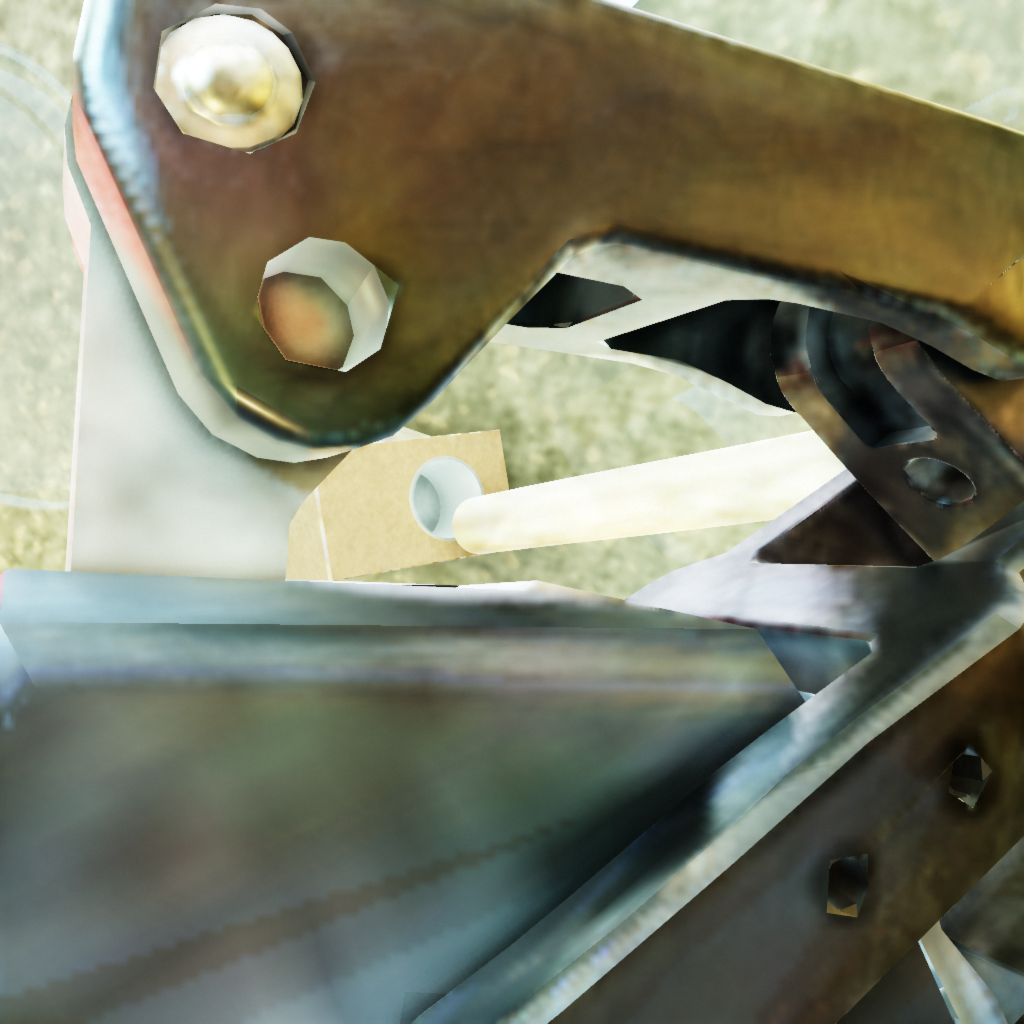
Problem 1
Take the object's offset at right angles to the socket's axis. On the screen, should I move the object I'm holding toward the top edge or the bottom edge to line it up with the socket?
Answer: top
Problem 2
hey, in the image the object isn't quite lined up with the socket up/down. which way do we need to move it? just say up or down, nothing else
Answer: up
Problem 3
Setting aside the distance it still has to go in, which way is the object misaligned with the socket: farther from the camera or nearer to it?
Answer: Farther
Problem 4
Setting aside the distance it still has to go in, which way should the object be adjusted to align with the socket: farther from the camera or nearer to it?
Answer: Nearer
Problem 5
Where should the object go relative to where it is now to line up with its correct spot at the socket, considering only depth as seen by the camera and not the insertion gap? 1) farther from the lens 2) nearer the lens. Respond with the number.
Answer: 2
